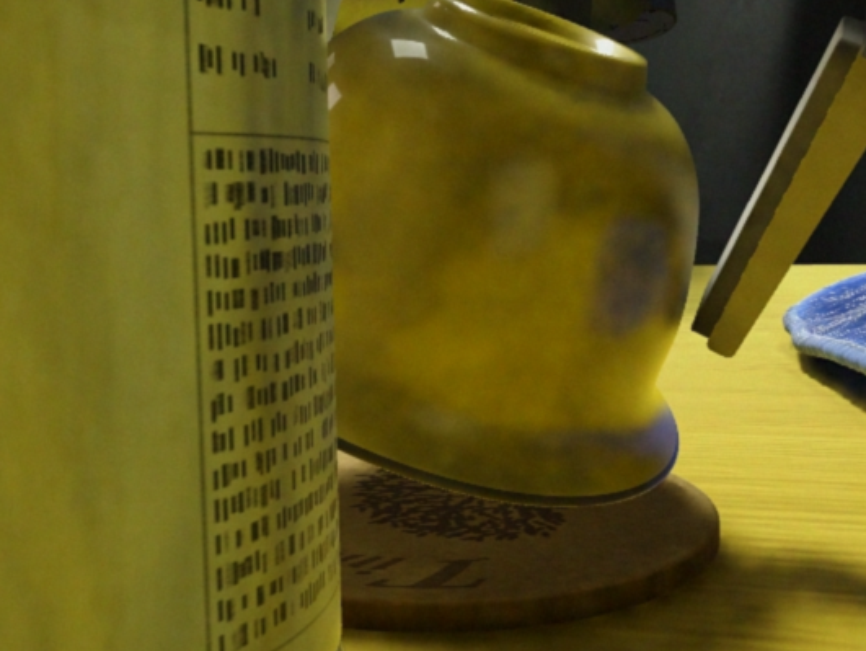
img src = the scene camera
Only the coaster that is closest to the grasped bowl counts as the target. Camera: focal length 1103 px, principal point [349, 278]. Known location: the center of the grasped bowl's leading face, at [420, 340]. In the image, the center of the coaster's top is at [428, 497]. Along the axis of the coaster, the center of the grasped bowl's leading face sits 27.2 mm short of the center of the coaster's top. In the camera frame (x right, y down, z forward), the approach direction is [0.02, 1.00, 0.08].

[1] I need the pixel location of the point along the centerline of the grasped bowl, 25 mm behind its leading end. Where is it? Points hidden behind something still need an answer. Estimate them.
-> [472, 207]

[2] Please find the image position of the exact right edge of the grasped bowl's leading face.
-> [668, 420]

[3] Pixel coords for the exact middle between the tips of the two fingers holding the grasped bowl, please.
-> [483, 213]

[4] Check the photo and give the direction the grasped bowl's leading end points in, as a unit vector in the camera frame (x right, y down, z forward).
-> [-0.31, 0.87, 0.37]

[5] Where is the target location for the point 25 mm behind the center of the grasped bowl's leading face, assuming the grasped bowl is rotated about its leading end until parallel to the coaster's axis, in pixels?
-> [417, 192]

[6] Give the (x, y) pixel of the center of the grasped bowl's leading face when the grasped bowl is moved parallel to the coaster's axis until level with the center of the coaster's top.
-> [423, 497]

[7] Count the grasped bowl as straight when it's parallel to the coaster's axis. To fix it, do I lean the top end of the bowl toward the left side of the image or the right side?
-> Left side

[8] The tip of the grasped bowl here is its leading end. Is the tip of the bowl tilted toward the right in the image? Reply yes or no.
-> no

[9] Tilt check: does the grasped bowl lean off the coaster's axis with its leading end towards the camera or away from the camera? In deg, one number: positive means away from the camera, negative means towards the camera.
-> +17

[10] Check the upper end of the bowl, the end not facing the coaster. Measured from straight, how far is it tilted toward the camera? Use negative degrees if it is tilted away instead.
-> 17°
